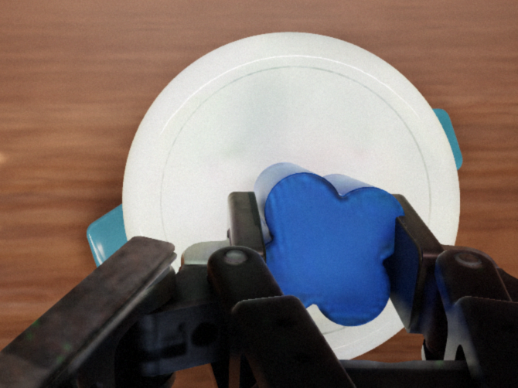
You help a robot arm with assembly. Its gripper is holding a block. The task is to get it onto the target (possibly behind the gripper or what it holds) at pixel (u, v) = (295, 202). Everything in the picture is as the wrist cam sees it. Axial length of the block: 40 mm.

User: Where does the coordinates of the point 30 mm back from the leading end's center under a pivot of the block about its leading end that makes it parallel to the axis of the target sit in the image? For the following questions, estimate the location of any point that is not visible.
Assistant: (323, 234)
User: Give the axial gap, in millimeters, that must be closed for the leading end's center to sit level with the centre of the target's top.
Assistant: Hard to tell from nearly end-on: roughly 0 to 21 mm. A look from the side would settle it.
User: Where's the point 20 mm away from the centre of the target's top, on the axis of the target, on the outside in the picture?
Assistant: (305, 205)
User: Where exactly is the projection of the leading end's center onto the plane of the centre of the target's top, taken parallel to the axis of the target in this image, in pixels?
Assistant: (298, 221)
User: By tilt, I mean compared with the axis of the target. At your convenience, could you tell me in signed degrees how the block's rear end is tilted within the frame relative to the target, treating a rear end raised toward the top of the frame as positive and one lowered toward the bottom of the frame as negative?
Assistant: -4°
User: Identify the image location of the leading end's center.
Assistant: (303, 224)
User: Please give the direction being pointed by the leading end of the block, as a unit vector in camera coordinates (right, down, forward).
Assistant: [-0.02, -0.07, 1.00]
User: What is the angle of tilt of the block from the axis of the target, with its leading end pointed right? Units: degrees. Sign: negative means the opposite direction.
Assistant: 1
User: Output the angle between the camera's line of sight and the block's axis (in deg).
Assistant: 13°
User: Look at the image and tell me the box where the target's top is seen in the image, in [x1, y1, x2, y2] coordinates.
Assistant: [133, 41, 454, 362]
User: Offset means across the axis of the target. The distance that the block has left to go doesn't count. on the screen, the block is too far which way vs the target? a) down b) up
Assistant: a
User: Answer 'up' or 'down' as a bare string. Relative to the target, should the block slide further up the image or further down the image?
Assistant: up
